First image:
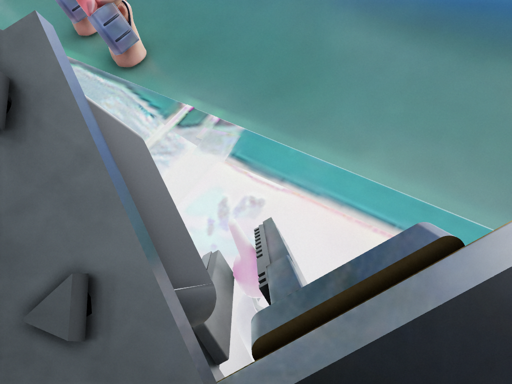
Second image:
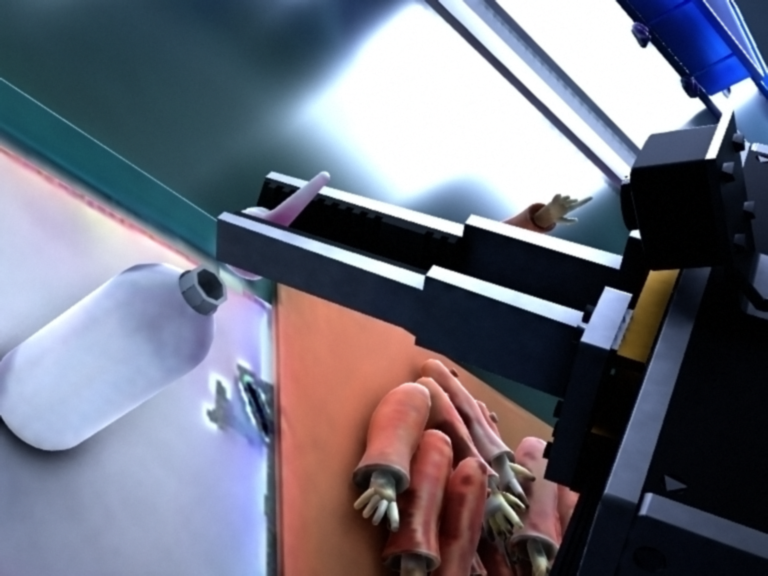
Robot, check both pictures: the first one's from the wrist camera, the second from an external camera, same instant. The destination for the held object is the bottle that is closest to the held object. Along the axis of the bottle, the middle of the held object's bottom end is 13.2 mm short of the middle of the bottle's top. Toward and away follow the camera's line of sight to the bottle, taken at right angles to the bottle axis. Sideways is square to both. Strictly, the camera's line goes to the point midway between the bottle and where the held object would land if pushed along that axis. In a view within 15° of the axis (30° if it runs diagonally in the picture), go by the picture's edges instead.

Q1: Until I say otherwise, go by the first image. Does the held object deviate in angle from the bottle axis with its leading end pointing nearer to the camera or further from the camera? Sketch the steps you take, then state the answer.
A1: If it were straight, the held object would be seen about 27° from end-on
It's seen about 34° from end-on
Its back end leans 34 - 27 = 7° further from the camera, so its leading end points nearer to the camera
=> nearer
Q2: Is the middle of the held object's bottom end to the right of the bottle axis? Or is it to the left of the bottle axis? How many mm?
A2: right, 0.9 mm
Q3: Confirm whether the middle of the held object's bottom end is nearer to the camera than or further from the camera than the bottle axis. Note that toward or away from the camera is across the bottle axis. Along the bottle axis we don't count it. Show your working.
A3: The first image: leading end at [260, 278], bottle at [267, 296]
The second image: leading end at [241, 255], bottle at [210, 284]
Let g be the gap along the axis, d the offset away from the first image's camera, and s the offset to the right in the first image
s ≈ 0.9 mm
In the first image it looks 6.9 mm out along the axis: 0.41 g + 0.91 d - 0.01 s = 6.9
In the second image it looks 11.1 mm out along the axis: 0.82 g - 0.09 d + 0.57 s = 11.1
Solving: g = 13.1 mm, d = 1.7 mm
=> further
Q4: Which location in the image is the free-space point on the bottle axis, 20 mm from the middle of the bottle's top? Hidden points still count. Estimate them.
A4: [256, 275]
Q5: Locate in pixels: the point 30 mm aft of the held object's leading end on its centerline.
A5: [234, 231]
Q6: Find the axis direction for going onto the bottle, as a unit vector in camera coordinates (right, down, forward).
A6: [0.22, 0.58, 0.78]
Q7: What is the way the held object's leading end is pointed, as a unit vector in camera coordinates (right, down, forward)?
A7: [0.28, 0.65, 0.70]
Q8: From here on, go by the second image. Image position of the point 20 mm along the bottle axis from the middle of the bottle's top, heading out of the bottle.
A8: [262, 248]
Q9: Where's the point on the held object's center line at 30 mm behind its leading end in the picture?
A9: [312, 187]
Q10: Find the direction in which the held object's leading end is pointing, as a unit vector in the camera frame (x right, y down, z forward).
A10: [-0.67, 0.55, 0.50]
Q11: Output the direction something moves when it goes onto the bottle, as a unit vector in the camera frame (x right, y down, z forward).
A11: [-0.75, 0.47, 0.47]
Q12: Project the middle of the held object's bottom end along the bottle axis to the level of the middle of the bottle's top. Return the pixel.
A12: [207, 278]
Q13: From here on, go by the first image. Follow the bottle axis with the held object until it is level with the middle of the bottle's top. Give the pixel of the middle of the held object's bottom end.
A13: [267, 292]
